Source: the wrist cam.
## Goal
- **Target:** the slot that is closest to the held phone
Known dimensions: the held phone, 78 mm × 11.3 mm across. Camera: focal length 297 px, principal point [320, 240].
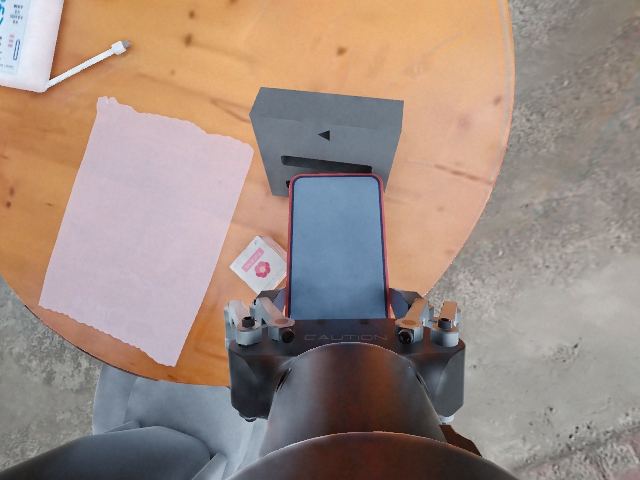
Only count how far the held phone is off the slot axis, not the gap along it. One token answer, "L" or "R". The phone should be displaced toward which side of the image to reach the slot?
L

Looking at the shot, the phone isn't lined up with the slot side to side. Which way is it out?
Right

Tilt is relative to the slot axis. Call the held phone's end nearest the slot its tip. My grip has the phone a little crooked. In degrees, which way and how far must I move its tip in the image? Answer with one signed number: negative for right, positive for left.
-11°

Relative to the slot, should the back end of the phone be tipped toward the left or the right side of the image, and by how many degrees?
Toward the left side, 11 degrees

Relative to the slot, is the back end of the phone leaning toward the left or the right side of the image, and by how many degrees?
Toward the right side, 11 degrees

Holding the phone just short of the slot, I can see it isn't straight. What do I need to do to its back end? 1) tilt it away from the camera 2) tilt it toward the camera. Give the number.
2
